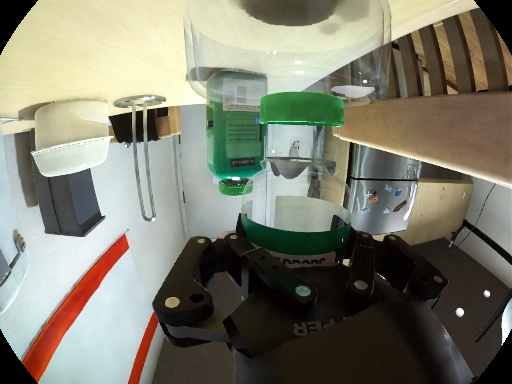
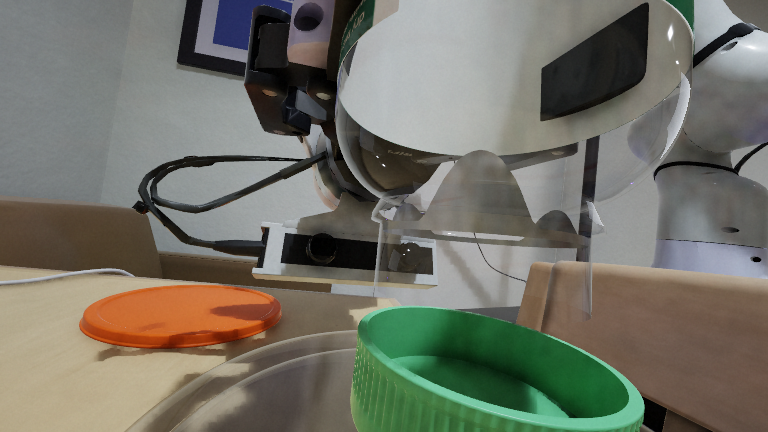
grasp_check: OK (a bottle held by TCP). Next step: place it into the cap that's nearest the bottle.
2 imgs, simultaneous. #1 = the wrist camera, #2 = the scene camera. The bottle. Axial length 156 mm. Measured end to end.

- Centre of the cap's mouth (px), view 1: (301, 123)
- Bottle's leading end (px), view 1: (301, 137)
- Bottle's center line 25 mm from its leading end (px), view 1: (299, 174)
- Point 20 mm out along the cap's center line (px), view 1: (300, 151)
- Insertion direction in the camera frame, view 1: [0.01, -0.95, -0.30]
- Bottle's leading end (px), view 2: (471, 295)
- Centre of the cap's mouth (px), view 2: (479, 344)
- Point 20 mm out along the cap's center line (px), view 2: (489, 261)
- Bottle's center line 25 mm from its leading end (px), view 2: (477, 200)
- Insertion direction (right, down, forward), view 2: [-0.13, 0.99, -0.03]
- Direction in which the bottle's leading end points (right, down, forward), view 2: [-0.10, 0.99, -0.10]
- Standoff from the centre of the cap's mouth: 10 mm
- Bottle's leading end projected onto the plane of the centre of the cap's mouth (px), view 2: (466, 336)
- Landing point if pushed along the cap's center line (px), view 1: (301, 122)
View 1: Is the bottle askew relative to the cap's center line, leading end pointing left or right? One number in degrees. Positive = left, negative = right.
0
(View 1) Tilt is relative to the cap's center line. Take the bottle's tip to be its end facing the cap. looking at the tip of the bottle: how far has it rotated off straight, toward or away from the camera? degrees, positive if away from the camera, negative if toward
+5°
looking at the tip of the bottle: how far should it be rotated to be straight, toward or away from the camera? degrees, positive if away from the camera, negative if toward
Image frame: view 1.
-5°
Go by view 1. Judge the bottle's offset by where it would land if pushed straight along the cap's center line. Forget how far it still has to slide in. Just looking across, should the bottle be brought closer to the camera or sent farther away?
farther away
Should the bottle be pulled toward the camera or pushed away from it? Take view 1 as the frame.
pushed
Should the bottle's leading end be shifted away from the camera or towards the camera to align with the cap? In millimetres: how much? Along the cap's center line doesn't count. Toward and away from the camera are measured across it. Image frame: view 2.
3 mm towards
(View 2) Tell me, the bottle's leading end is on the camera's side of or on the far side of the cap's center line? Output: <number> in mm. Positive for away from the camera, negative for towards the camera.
3
